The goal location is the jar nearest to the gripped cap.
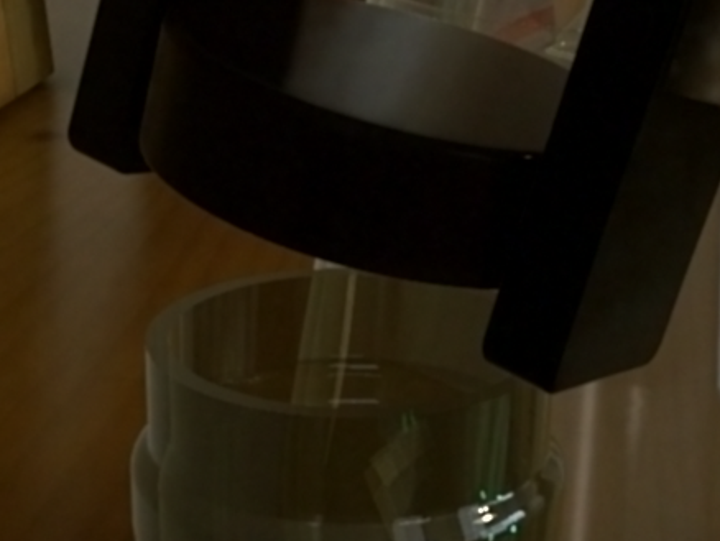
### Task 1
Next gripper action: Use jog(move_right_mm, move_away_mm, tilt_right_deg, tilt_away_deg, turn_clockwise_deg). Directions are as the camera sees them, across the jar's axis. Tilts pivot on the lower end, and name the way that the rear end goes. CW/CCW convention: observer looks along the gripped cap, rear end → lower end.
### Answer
jog(-2.0, -1.8, -12, 3, 0)
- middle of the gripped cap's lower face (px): [376, 187]
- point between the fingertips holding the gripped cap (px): [349, 275]
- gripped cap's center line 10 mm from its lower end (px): [402, 85]
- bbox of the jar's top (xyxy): [145, 268, 556, 418]
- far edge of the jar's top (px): [355, 267]
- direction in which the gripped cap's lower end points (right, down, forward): [-0.25, 0.90, 0.37]
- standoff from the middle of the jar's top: 13.9 mm
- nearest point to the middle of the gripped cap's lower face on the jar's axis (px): [355, 193]
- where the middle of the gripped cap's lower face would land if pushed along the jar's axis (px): [374, 328]
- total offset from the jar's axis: 2.7 mm
